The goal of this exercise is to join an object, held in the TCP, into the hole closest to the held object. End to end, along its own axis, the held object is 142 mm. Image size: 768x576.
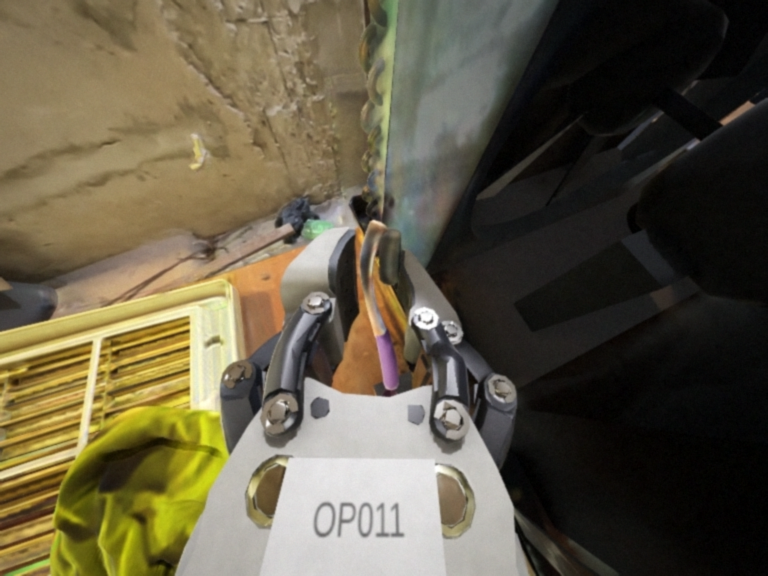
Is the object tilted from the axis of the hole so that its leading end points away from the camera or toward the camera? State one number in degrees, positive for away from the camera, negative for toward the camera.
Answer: -1
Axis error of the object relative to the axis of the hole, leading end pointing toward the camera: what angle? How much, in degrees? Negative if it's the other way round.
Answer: 1
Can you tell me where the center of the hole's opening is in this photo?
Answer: [389, 396]
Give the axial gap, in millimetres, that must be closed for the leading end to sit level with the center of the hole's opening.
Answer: 13.4 mm
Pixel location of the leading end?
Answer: [391, 383]
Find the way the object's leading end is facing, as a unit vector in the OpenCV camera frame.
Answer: [0.08, 0.79, 0.60]
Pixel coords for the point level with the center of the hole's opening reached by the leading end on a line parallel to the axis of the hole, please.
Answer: [392, 391]
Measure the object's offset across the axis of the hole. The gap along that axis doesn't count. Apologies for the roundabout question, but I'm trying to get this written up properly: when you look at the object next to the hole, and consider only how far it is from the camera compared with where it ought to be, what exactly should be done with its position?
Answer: Move it closer to the camera
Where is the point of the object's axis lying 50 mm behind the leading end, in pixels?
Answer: [387, 344]
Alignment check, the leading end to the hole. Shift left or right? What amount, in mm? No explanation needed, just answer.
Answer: Left, 2.6 mm
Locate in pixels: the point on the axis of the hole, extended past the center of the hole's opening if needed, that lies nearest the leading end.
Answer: [388, 388]
